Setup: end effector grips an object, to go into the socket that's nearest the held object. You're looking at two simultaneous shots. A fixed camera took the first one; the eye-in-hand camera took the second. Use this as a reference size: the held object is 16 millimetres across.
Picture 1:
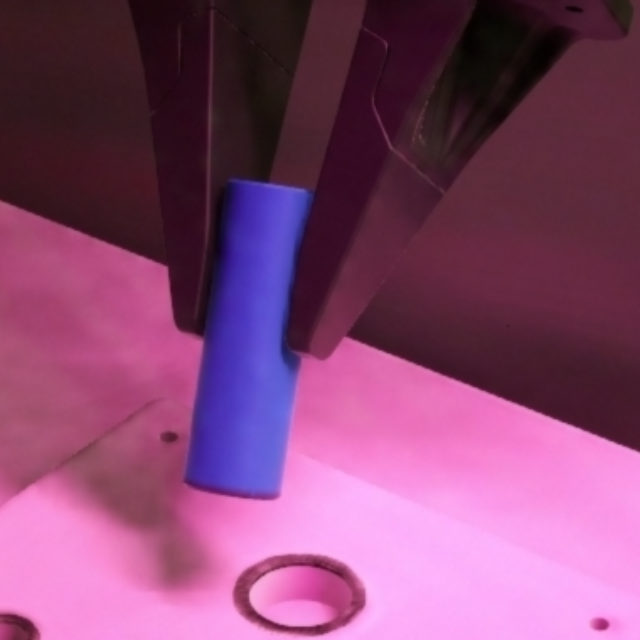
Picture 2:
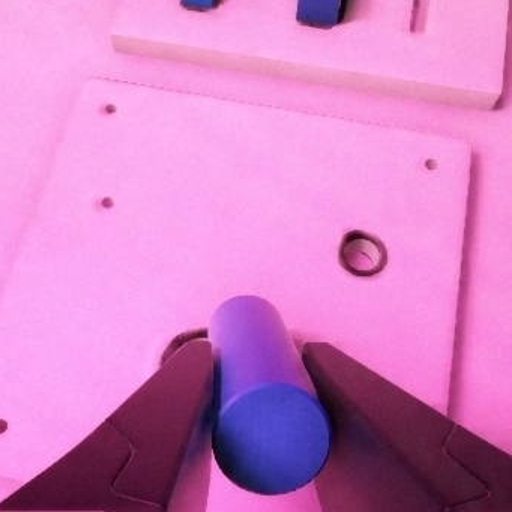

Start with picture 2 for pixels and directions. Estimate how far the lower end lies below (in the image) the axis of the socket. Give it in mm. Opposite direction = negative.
-4

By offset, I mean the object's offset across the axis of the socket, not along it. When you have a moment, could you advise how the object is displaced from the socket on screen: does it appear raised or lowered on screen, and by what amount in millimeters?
Raised, 4 mm

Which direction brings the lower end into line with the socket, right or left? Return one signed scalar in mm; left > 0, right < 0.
10

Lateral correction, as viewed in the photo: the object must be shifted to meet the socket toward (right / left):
Left
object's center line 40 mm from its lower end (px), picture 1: (268, 245)
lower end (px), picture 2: (246, 331)
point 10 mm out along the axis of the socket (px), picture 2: (200, 364)
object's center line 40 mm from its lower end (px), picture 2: (265, 411)
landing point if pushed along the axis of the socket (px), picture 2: (246, 353)
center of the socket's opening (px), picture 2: (203, 372)
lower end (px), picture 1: (231, 492)

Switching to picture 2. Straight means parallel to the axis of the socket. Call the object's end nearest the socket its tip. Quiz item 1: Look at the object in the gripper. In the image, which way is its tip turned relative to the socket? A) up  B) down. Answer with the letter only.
A

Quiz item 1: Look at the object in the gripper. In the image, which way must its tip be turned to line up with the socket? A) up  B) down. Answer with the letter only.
B
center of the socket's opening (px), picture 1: (300, 594)
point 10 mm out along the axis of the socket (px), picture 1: (300, 545)

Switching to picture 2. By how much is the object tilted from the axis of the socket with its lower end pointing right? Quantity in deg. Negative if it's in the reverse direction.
-3.6

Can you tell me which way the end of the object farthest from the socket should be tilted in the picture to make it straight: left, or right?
Left
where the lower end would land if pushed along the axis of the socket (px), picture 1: (232, 594)

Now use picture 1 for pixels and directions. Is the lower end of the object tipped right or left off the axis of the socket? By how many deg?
left, 8.7°

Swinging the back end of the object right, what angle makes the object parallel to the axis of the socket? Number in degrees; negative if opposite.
-8.7
